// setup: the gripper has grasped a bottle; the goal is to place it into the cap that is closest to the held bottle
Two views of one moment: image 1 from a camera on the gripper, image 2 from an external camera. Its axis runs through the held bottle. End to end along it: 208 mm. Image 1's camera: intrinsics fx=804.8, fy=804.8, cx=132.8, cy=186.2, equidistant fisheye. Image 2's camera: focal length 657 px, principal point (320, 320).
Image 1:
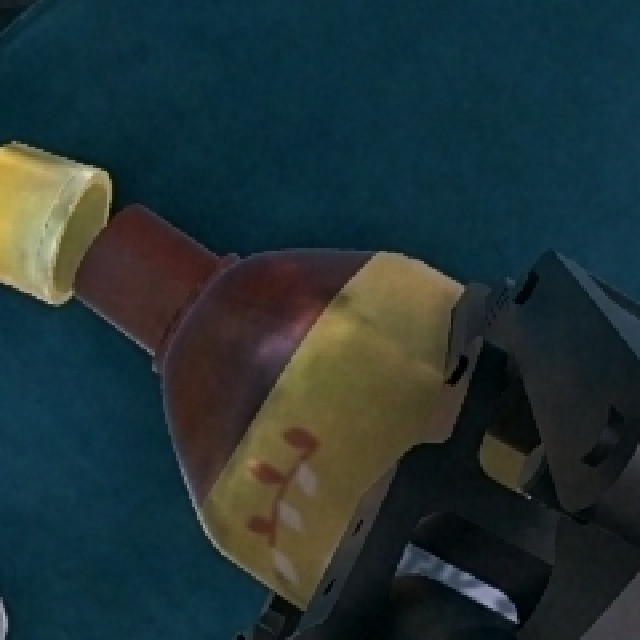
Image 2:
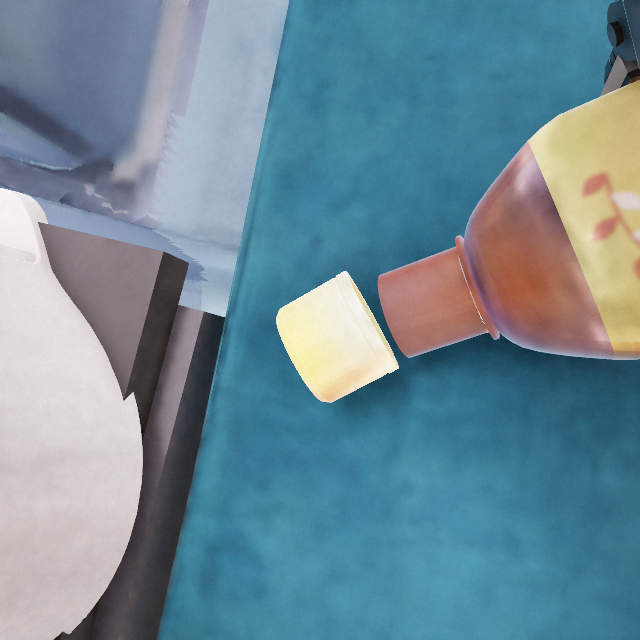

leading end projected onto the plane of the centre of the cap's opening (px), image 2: (376, 326)
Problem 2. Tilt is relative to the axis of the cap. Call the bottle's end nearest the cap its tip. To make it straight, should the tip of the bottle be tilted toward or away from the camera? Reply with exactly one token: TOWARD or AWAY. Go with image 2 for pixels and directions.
TOWARD
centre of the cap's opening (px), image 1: (81, 238)
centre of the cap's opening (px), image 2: (372, 319)
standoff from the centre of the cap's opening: 6.0 mm
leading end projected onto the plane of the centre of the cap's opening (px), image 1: (84, 242)
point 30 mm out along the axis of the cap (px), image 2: (467, 266)
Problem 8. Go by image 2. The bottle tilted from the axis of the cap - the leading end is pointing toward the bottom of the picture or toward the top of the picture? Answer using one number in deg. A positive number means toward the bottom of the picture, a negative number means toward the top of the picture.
-8
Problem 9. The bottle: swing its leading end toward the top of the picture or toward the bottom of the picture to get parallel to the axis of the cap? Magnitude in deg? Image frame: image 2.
down, 8°
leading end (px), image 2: (395, 316)
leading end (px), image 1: (109, 251)
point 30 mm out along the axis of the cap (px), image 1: (211, 285)
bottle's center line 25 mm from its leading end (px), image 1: (201, 314)
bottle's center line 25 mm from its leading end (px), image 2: (480, 284)
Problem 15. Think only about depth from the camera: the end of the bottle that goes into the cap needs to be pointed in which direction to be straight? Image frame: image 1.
Toward the camera
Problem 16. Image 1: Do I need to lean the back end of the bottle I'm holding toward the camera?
No.
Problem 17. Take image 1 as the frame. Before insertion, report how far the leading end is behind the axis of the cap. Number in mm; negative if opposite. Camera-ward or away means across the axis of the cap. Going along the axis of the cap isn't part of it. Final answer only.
+3.4
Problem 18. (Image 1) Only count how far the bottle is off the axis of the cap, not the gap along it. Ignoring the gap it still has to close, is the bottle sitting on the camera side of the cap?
No
